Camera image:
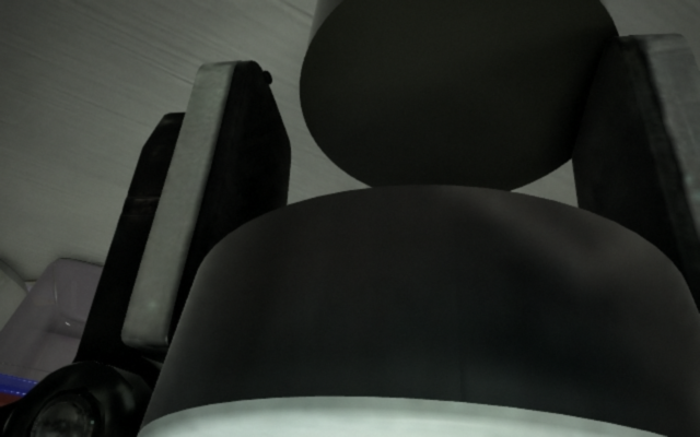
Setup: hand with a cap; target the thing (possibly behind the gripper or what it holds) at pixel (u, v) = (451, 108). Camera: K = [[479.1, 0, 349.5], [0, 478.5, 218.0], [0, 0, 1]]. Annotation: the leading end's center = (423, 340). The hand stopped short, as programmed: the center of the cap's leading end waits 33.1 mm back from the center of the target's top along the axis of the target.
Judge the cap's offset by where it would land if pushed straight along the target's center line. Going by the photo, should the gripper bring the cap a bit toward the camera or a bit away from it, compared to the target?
A bit away from the camera, 3.1 mm.

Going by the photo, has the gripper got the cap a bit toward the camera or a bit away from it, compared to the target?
A bit toward the camera, 3.1 mm.

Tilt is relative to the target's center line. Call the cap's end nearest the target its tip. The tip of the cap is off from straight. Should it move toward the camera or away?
toward

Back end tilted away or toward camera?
toward

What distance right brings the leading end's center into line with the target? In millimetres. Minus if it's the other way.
3.6
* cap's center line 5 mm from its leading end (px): (422, 397)
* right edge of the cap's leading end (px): (676, 346)
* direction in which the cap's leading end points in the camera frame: [0.10, -0.78, 0.62]
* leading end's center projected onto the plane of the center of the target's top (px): (422, 92)
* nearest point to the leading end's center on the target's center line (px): (463, 353)
